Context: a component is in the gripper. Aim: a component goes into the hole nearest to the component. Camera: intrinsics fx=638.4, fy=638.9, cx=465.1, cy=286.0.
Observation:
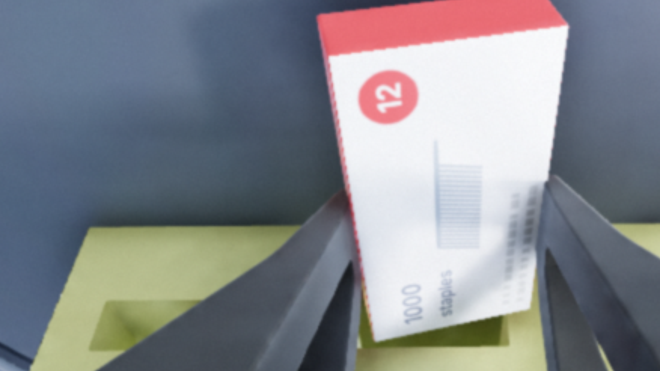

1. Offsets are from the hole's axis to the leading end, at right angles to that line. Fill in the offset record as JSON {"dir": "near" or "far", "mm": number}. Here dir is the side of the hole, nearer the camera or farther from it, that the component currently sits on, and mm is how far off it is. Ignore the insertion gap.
{"dir": "far", "mm": 2}
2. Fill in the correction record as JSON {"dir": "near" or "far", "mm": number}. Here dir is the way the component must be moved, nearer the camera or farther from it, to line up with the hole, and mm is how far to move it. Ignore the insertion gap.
{"dir": "near", "mm": 2}
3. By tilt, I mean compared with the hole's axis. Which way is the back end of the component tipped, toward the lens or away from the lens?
Away from the lens
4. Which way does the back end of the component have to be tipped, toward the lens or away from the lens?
Toward the lens
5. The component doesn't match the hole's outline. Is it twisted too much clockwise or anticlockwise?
anticlockwise
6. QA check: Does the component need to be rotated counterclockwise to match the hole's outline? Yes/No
No
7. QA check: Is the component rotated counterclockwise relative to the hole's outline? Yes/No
Yes
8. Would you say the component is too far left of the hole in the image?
No
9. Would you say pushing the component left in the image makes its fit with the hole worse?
No
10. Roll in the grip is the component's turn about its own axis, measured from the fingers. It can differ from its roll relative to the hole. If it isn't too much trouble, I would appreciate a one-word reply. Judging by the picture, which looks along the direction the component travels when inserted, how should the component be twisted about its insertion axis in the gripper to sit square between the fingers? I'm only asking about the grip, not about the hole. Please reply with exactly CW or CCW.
CW
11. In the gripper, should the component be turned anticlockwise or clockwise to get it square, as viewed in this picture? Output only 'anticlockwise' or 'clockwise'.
clockwise
